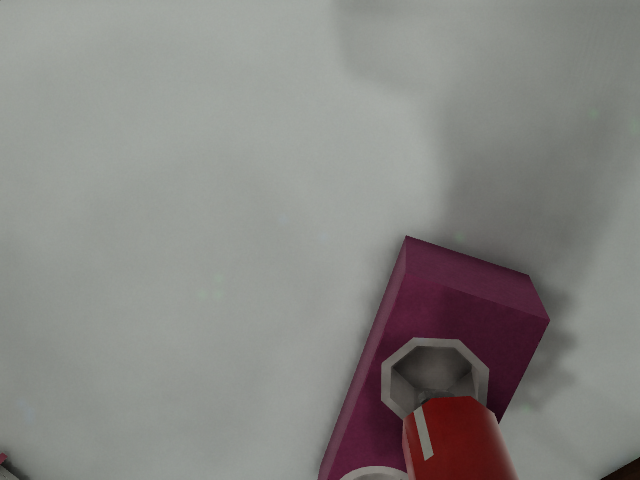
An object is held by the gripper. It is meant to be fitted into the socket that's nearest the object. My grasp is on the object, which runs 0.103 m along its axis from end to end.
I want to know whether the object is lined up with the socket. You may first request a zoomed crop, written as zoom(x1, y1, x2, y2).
zoom(320, 270, 530, 480)
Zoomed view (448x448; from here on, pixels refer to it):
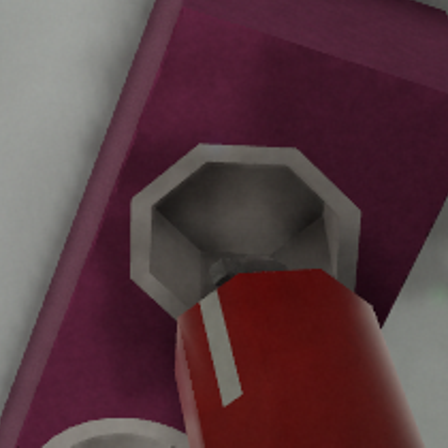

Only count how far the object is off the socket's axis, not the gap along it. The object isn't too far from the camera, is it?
Yes, it is.

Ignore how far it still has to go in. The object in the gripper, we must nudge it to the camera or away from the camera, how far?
To the camera, 4.9 mm.

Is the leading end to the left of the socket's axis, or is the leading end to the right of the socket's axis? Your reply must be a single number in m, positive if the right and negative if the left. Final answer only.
0.0015

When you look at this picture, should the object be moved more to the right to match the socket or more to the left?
left

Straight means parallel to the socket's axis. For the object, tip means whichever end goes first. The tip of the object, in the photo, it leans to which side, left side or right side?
left

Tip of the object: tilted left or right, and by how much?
Left by 9°

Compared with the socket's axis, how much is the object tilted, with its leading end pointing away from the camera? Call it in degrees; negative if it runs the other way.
-14

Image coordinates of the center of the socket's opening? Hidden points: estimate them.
[243, 245]

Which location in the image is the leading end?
[253, 274]

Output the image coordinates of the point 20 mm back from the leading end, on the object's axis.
[277, 360]

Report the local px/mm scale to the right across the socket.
5.4

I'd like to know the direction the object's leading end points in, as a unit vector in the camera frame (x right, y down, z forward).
[-0.05, -0.53, 0.85]

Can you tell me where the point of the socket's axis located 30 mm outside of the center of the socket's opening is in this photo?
[250, 346]

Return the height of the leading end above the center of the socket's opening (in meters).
0.0022

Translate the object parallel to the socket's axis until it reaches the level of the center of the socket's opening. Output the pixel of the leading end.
[252, 267]
